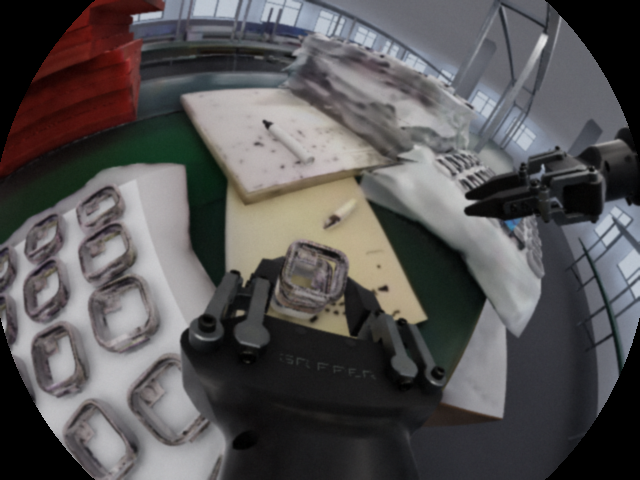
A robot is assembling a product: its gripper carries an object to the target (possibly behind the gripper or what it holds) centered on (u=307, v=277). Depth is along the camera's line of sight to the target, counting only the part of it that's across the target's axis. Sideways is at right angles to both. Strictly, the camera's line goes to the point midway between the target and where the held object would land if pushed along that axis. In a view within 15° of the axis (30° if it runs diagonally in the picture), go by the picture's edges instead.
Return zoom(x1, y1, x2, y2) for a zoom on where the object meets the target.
zoom(260, 210, 390, 340)
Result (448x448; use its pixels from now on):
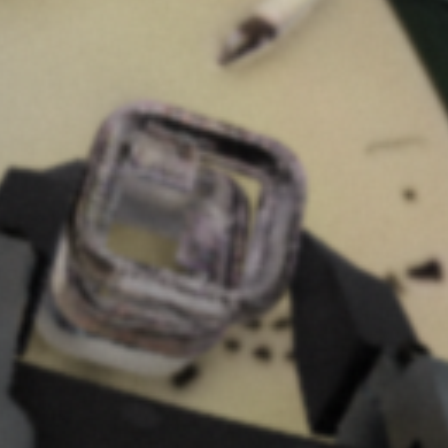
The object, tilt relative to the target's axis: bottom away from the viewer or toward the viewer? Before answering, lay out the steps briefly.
If it were straight, the object would be seen about 35° from end-on
It's seen about 24° from end-on
Its top leans 35 - 24 = 11° toward the viewer, so its bottom points away from the viewer
Answer: away
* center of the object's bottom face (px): (185, 219)
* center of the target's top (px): (163, 234)
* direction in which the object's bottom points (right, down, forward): [-0.25, 0.47, 0.85]
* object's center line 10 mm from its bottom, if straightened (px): (198, 195)
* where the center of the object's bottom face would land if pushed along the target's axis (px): (174, 238)
